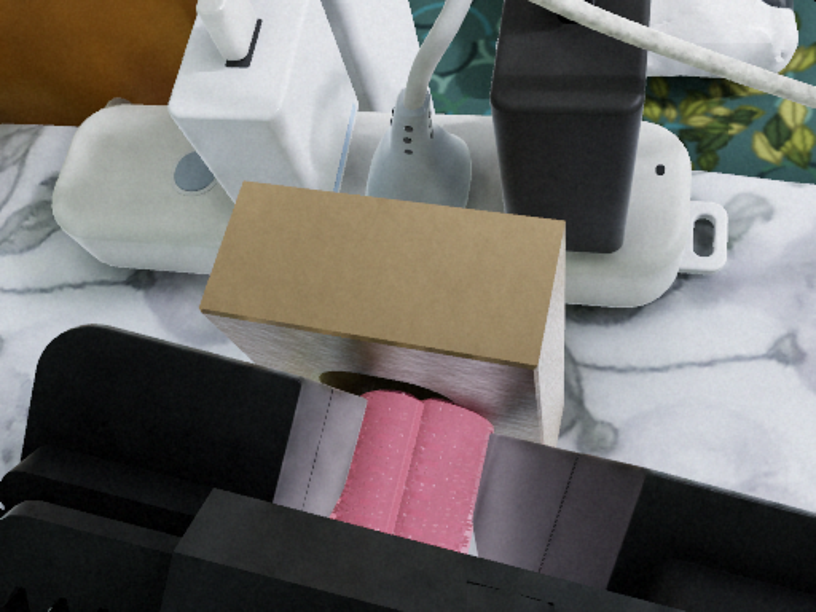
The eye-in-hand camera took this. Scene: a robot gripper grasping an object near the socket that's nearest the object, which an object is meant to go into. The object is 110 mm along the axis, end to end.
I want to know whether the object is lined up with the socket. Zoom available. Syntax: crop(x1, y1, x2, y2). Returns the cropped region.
crop(240, 262, 590, 612)
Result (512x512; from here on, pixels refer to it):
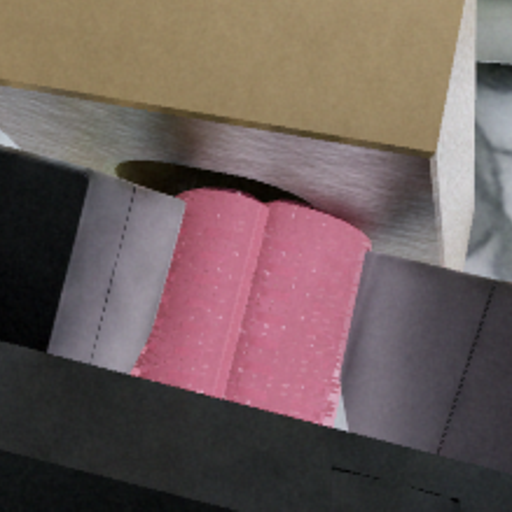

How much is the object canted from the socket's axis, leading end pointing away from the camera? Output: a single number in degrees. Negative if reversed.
1

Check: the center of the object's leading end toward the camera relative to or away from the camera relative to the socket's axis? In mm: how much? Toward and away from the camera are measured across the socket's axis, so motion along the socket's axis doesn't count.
1.7 mm away

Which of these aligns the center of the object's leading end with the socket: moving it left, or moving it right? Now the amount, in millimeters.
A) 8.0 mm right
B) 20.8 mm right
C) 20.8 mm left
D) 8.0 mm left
D

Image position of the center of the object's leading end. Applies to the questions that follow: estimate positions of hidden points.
(274, 217)

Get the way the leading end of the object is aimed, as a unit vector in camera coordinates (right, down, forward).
[0.24, -0.90, 0.36]

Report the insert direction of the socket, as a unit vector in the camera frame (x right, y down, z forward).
[0.23, -0.91, 0.34]

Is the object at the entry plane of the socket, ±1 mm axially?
yes

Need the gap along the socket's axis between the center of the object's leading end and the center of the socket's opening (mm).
0.5

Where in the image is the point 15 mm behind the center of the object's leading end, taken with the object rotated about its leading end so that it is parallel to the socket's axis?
(249, 325)

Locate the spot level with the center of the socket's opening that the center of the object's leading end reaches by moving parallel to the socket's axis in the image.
(275, 214)

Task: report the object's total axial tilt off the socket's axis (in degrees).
1
